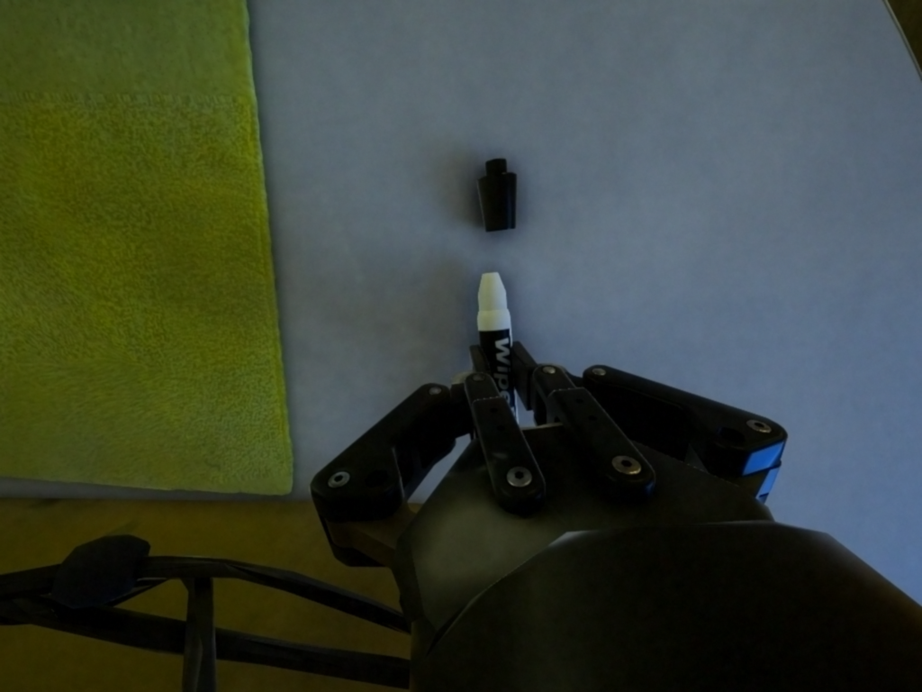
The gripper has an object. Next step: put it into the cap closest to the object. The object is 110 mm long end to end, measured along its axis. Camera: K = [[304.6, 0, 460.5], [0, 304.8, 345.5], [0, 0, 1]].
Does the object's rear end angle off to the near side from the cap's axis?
Yes
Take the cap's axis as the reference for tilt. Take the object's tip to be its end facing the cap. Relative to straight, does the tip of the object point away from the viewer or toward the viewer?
away
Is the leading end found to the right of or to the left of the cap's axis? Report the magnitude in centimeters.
Left, 0.68 cm
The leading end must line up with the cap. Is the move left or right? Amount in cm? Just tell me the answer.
Right, 0.68 cm
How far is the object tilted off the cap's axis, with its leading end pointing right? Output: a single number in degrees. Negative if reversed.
0
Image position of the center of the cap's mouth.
[500, 229]
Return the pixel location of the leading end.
[490, 273]
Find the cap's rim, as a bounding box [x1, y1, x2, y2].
[485, 227, 515, 231]
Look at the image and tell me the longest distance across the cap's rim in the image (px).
30 px
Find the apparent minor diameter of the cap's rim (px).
0 px
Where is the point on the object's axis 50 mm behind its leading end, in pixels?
[497, 368]
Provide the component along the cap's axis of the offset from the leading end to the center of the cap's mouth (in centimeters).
2.03 cm
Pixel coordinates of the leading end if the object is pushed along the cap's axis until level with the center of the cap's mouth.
[486, 231]
